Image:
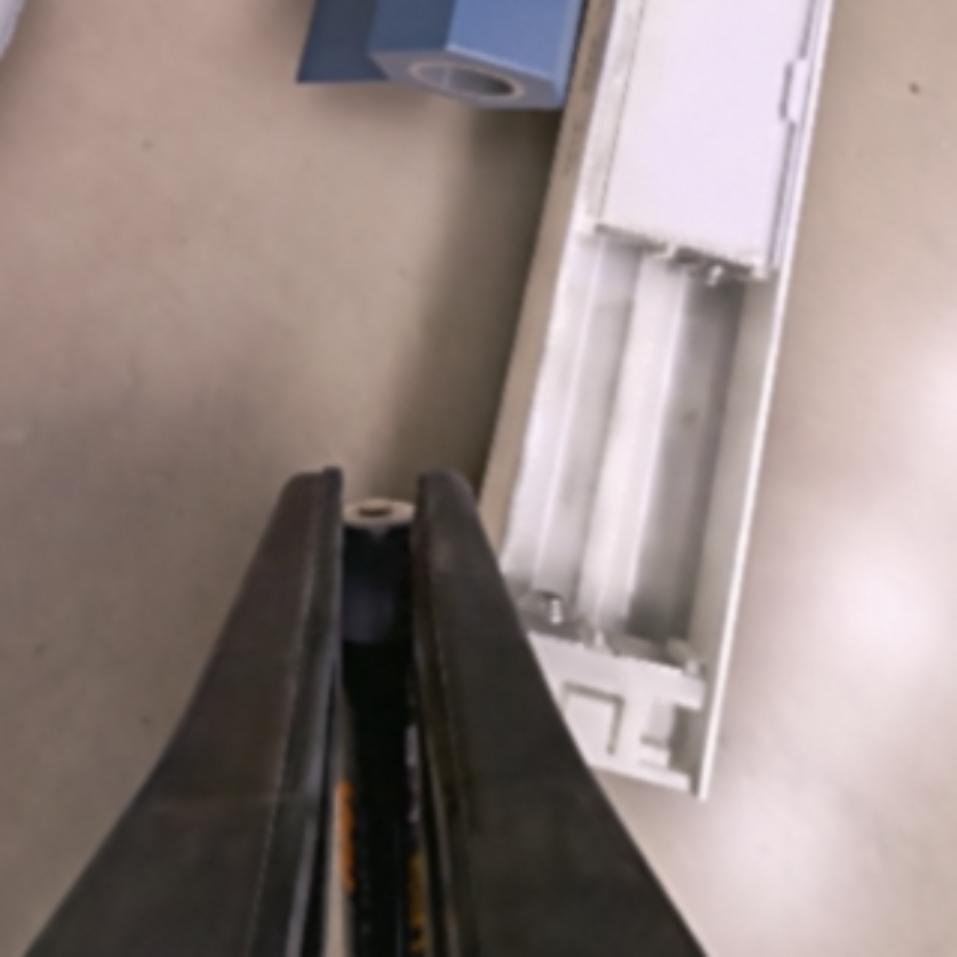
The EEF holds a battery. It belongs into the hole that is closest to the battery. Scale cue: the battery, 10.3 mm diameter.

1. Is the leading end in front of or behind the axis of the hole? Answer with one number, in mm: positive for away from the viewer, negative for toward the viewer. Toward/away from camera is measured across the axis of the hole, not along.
-4.9

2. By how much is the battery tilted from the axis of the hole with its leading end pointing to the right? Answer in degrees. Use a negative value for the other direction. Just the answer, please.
-14.8

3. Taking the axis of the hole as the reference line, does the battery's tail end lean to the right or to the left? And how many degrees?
Right, 14.8°

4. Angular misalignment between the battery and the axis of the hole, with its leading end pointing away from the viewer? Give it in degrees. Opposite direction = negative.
-2.0

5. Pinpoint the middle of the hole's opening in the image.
(466,81)

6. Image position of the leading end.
(375,502)

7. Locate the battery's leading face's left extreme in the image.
(328,504)

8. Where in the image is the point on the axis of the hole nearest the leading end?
(379,494)
